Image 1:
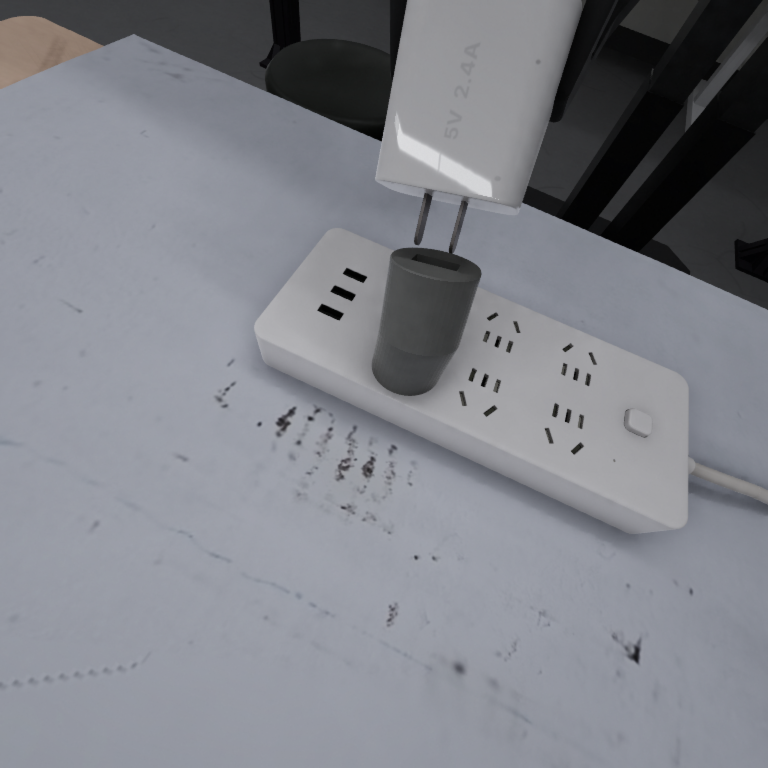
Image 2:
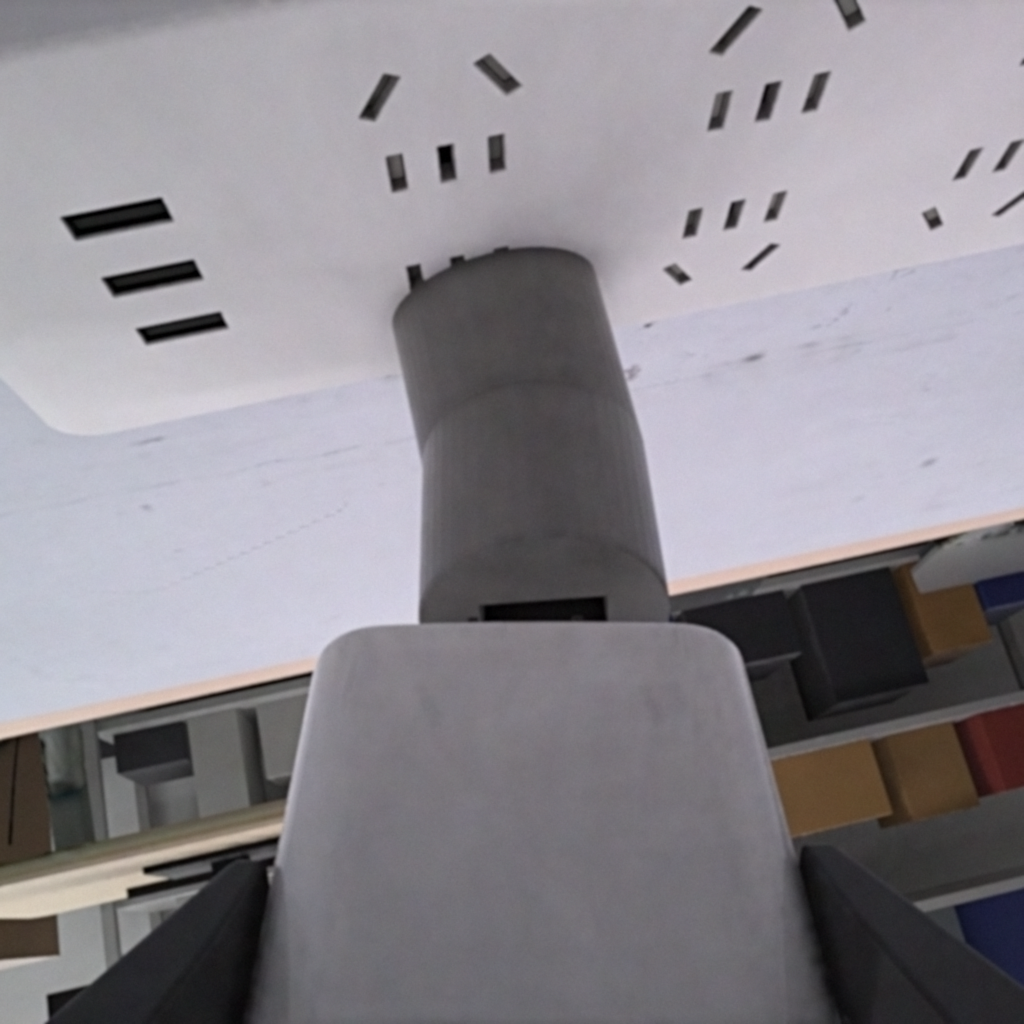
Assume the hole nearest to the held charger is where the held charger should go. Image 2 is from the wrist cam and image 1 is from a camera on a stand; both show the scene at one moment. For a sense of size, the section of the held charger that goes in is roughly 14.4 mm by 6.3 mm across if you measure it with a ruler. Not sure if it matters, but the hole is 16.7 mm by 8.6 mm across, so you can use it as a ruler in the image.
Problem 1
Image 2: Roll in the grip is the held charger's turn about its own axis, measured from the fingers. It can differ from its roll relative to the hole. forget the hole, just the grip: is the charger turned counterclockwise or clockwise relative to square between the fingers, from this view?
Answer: clockwise
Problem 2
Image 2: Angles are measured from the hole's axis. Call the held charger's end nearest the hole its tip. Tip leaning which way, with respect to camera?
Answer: Away from the camera.
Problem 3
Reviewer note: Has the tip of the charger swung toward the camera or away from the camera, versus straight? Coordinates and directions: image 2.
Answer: The tip has swung 13° away from the camera.
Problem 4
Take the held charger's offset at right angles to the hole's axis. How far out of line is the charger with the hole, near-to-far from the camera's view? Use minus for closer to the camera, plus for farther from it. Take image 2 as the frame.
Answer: -3.3 mm
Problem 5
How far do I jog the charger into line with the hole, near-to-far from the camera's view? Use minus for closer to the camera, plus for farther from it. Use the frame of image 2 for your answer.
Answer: +3.3 mm
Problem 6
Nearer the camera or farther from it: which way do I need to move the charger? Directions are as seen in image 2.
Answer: Farther from it.
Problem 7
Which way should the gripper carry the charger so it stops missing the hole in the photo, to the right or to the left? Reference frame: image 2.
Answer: It should carry it to the right.
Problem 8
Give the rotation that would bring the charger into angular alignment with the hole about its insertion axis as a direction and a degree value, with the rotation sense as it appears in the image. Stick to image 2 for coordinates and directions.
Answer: anticlockwise 5 deg
